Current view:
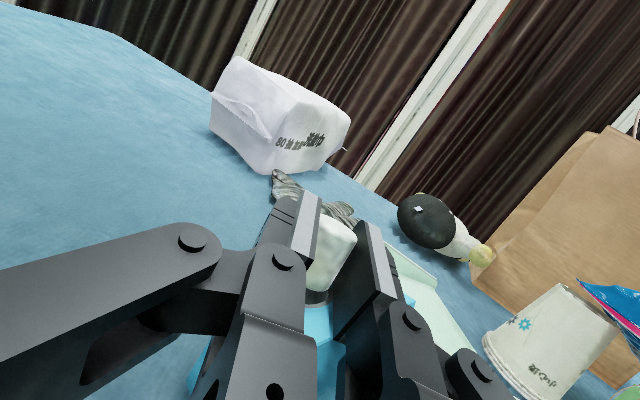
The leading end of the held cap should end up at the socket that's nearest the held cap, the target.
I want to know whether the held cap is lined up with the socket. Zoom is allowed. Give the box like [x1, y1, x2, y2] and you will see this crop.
[220, 200, 350, 330]
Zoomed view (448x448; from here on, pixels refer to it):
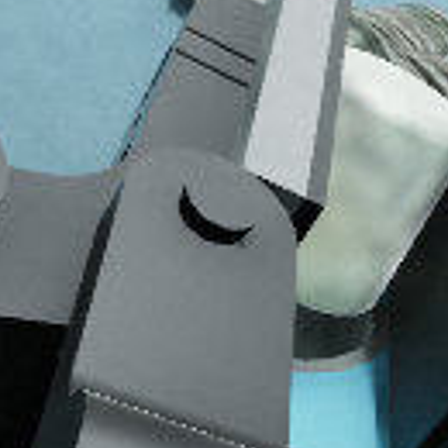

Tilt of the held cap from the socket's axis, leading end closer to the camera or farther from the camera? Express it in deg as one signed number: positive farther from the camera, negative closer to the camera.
-2

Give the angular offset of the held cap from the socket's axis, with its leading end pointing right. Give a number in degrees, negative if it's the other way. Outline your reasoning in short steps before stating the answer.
Leading end at (298, 263)
20 mm back along its center line: (394, 102)
If it were straight, that would be at (334, 83)
The difference has a component of 62.5 px right
At about 10.09 px/mm, that's 62.5 / 10.09 = 6.2 mm
Its tail end leans asin(6.2 / 20) = 18° that way, so its leading end points left
Final answer: -18

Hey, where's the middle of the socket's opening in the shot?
(288, 308)

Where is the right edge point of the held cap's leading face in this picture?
(372, 303)

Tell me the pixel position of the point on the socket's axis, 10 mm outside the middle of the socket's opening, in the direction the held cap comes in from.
(305, 222)

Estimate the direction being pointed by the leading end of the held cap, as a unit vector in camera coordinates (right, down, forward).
[-0.48, 0.85, 0.19]

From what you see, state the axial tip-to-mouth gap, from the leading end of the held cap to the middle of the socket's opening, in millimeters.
5.5

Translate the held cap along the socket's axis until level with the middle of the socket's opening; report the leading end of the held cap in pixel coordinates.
(289, 311)
